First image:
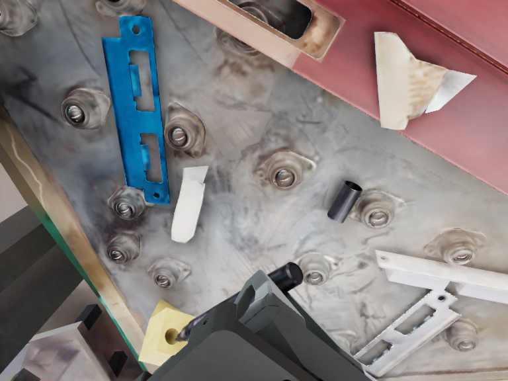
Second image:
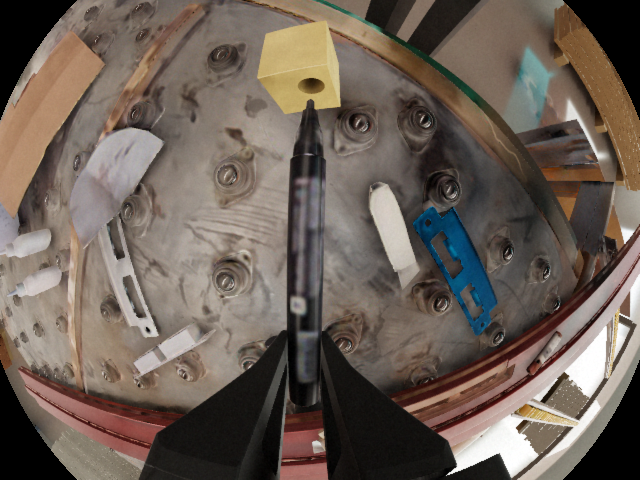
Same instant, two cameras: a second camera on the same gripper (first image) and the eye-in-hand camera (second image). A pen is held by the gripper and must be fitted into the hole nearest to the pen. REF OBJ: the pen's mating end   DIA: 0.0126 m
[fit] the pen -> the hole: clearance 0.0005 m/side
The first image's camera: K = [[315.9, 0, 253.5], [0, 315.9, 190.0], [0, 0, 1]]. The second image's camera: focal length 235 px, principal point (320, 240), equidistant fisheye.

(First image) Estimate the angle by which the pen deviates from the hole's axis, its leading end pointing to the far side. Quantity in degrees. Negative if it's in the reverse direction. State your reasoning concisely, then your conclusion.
If it were straight, the pen would be seen about 29° from end-on
It's seen about 32° from end-on
Its rear end leans 32 - 29 = 3° to the far side, so its leading end points to the near side
So: -3
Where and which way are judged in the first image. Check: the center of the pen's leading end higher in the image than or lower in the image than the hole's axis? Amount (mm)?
lower, 4.3 mm
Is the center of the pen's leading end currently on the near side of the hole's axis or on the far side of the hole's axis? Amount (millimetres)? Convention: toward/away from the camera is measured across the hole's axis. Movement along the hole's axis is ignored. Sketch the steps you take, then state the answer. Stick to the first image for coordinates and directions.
The first image: leading end at (176, 340), hole at (172, 336)
The second image: leading end at (310, 99), hole at (311, 86)
Let g be the gap along the axis, d the offset away from the first image's camera, and s the offset downward in the first image
s ≈ 4.3 mm
In the first image it looks 1.7 mm out along the axis: 0.49 g + 0.87 d - 0.01 s = 1.7
In the second image it looks 6.4 mm out along the axis: 0.78 g + 0.52 d - 0.36 s = 6.4
Solving: g = 14.2 mm, d = -6.0 mm
So: near side, 6.0 mm
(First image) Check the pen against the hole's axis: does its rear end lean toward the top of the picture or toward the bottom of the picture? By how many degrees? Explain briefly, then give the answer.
Leading end at (176, 340)
50 mm back along its center line: (209, 321)
If it were straight, that would be at (207, 323)
The difference has a component of 0.9 px toward the top of the picture
At about 1.4 px/mm, that's 0.9 / 1.4 = 0.6 mm
Its rear end leans asin(0.6 / 50) = 1° that way, so its leading end points toward the bottom of the picture
So: up, 1°
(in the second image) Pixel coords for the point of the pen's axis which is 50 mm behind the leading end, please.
(306, 206)
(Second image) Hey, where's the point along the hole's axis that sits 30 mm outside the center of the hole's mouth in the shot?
(310, 136)
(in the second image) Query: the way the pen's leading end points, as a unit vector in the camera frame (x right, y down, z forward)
[0.02, -1.00, -0.02]
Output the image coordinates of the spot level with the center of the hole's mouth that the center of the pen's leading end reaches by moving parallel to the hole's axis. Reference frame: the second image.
(311, 77)
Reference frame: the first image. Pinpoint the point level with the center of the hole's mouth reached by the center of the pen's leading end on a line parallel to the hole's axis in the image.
(168, 344)
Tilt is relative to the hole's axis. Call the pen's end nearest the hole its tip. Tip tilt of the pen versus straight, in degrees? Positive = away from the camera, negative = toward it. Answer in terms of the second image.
-3°
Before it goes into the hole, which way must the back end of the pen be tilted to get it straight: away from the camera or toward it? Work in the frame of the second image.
The back end must be tilted 3° toward the camera.
